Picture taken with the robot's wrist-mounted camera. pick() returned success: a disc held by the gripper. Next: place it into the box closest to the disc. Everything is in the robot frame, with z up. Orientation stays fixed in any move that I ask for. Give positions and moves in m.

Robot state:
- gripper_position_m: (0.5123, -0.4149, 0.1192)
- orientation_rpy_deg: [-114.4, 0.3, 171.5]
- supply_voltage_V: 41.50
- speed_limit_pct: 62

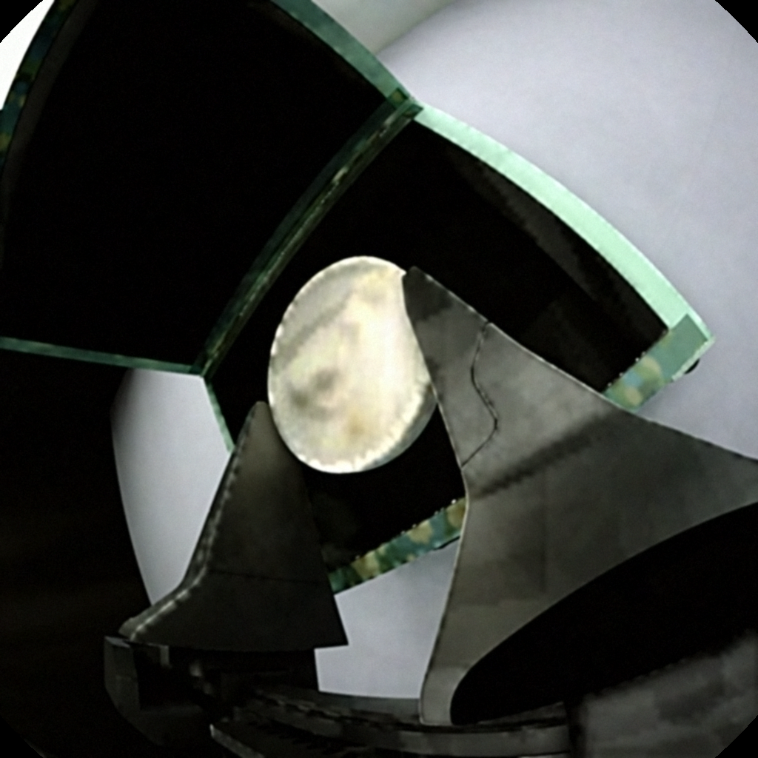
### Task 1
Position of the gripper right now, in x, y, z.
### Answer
(0.5123, -0.4149, 0.1192)
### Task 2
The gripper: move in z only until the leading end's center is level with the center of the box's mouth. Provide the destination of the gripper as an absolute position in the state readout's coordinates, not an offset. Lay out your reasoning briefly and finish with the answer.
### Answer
Now at (0.5123, -0.4149, 0.1192)
Move by (0.0000, 0.0000, -0.0084)
x: 0.5123 + 0.0000 = 0.5123
y: -0.4149 + 0.0000 = -0.4149
z: 0.1192 - 0.0084 = 0.1108
Answer: (0.5123, -0.4149, 0.1108)
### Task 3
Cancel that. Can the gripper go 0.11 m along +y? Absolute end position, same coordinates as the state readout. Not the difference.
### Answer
(0.5123, -0.3049, 0.1192)
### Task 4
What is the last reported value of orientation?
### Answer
[-114.4, 0.3, 171.5]
